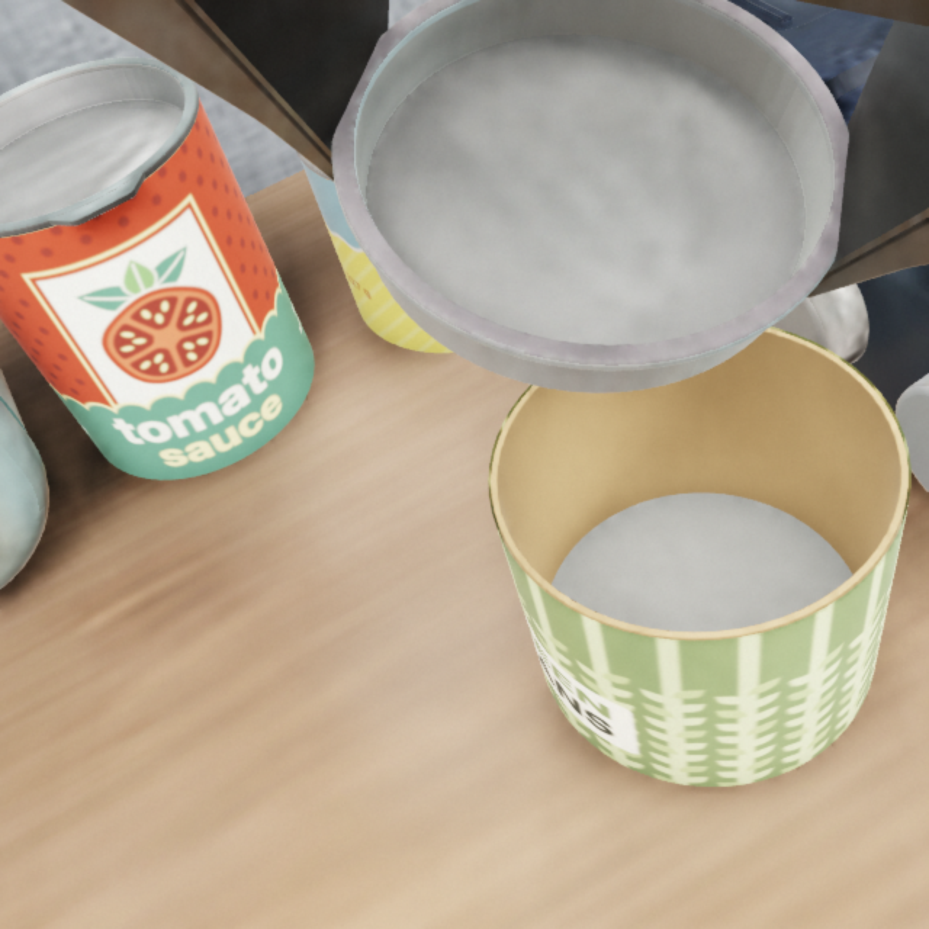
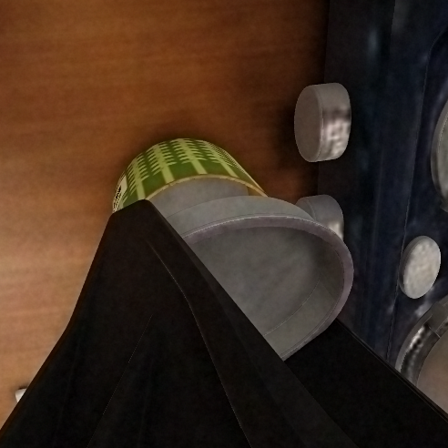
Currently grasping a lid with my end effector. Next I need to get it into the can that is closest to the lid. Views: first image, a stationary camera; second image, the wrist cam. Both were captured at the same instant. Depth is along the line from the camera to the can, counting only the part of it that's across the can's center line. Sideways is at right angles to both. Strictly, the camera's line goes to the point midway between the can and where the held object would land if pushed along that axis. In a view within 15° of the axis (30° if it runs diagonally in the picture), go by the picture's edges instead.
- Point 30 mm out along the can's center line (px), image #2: (224, 306)
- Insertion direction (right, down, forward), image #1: [0.20, 0.63, 0.75]
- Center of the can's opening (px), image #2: (204, 259)
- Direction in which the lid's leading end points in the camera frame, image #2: [-0.25, -0.65, 0.72]
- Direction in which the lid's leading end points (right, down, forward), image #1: [-0.02, 0.44, 0.90]
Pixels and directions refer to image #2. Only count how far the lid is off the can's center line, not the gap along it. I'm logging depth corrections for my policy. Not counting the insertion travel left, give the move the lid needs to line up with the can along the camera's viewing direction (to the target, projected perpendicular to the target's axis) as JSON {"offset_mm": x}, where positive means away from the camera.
{"offset_mm": 16}
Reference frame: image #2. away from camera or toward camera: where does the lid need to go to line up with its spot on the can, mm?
away from camera, 16 mm
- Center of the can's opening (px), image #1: (689, 459)
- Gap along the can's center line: 42 mm
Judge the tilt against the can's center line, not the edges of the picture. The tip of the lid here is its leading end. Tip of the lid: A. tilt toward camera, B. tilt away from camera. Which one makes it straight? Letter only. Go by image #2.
B
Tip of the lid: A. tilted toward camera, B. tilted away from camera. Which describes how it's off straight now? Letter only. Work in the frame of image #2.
A
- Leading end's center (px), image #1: (583, 201)
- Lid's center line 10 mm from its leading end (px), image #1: (593, 146)
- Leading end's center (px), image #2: (217, 285)
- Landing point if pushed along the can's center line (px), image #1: (611, 413)
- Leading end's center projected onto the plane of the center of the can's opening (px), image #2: (189, 221)
